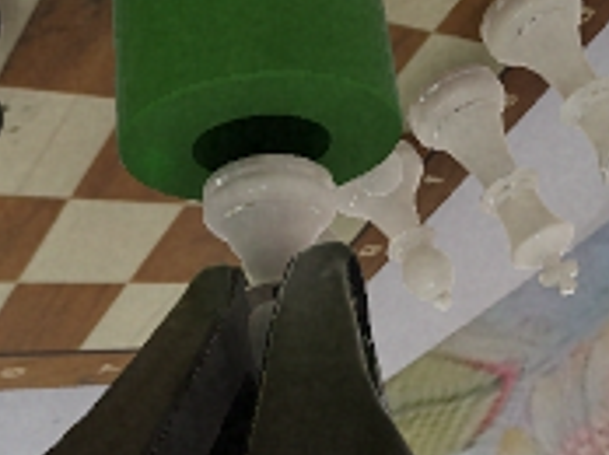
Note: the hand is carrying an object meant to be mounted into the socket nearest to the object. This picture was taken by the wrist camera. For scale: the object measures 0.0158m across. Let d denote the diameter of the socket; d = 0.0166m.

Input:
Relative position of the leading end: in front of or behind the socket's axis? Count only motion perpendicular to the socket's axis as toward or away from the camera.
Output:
Behind
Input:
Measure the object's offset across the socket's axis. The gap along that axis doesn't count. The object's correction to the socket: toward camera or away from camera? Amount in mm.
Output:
Toward camera, 4.2 mm.
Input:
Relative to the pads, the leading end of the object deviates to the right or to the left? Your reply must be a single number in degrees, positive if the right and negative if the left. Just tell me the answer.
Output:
0
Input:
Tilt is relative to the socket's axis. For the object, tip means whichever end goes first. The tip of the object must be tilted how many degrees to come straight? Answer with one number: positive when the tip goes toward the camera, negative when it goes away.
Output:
+6°
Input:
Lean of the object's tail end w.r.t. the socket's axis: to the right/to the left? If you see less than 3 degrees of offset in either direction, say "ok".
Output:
ok
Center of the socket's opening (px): (261, 147)
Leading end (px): (268, 186)
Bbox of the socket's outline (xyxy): [191, 114, 331, 176]
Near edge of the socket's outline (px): (258, 115)
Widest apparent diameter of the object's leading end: 131 px
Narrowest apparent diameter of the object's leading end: 65 px
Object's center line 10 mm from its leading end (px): (274, 261)
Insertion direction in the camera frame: [-0.09, -0.91, 0.41]
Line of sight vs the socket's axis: 64 degrees
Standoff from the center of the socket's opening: 3.3 mm
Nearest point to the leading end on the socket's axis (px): (264, 172)
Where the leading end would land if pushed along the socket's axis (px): (265, 162)
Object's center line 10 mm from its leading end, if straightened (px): (276, 264)
